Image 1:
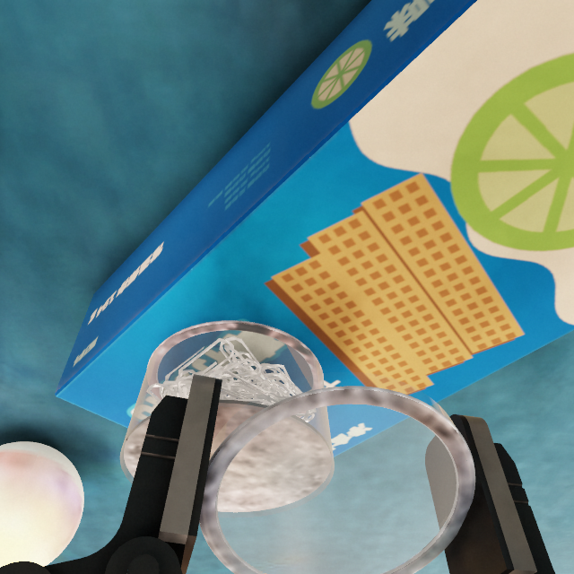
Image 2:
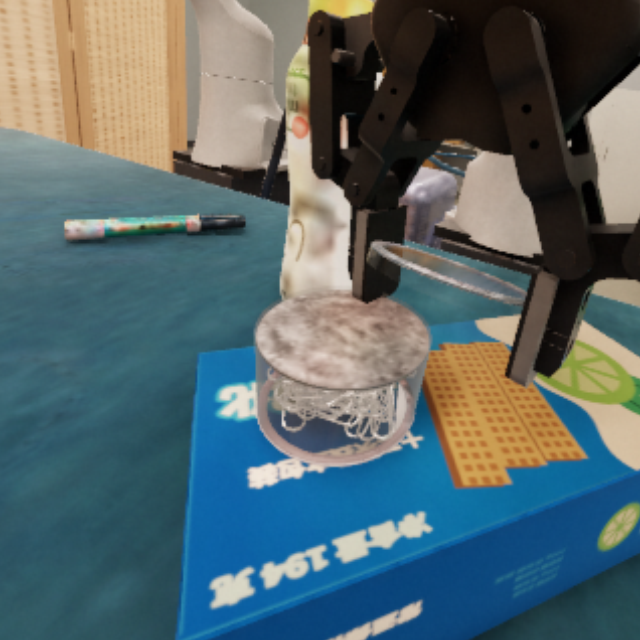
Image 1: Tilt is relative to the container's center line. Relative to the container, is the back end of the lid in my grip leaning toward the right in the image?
Yes
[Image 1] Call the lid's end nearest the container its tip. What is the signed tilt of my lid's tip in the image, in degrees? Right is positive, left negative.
-4°
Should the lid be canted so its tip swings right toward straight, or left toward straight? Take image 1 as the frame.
Right
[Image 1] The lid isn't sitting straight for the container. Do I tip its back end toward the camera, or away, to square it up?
Away
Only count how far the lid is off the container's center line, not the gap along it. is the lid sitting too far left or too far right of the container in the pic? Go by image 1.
too far right
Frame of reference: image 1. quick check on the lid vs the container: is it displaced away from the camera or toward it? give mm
toward the camera, 21.4 mm
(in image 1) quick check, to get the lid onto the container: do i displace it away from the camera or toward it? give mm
away from the camera, 21.4 mm
